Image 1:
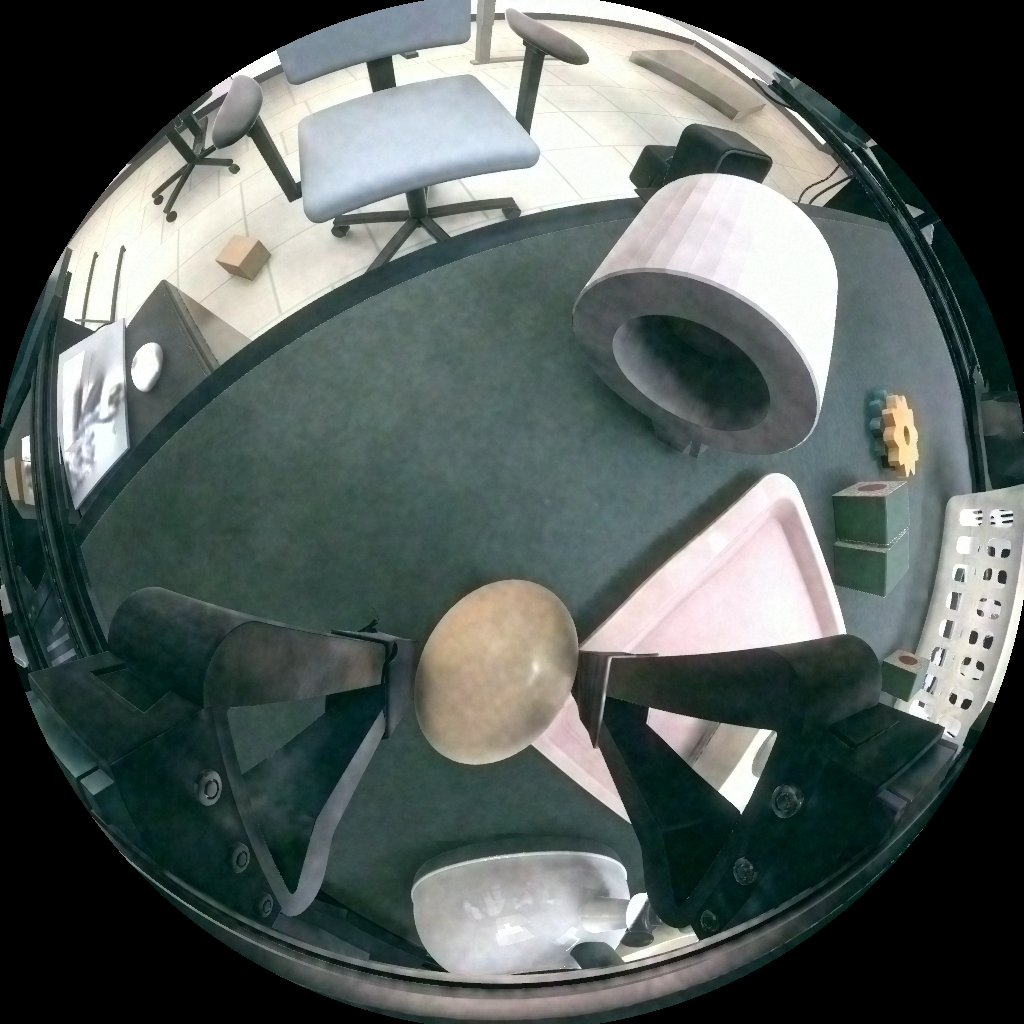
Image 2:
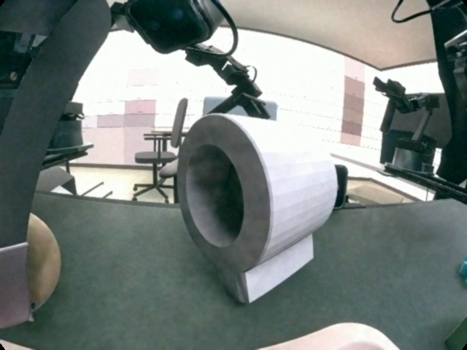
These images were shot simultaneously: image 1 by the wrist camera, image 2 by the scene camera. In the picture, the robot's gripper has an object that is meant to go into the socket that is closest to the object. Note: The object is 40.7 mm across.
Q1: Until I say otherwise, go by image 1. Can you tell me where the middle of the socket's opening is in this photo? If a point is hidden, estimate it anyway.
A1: (688, 379)

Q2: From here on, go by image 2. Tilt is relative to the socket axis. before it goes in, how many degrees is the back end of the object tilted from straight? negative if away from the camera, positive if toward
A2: +2.1°

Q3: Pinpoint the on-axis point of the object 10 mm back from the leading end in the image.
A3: (35, 251)

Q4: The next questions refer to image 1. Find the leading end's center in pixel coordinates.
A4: (541, 588)

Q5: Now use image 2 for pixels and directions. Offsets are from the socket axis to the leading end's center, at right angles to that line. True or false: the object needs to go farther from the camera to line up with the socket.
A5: False

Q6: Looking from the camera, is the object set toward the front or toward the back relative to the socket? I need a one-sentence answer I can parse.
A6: It is set toward the back.

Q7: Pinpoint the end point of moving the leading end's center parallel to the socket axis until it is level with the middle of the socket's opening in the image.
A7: (203, 216)

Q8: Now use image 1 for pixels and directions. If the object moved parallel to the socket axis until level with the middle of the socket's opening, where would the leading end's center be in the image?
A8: (657, 382)

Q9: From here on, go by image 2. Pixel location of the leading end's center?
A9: (56, 244)

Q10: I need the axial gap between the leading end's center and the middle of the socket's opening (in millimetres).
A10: 63 mm

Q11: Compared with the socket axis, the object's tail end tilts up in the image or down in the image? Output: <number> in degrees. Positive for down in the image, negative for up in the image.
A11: 9.1

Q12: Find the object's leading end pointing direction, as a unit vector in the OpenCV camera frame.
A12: [0.71, -0.24, 0.66]

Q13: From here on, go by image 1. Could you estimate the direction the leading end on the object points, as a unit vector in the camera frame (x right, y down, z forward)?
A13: [0.43, -0.90, -0.12]

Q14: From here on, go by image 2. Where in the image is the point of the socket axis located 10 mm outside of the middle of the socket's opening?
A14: (187, 200)

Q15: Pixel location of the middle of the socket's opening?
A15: (208, 196)

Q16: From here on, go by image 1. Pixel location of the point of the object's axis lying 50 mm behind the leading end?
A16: (465, 725)

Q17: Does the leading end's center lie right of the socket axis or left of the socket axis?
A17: left
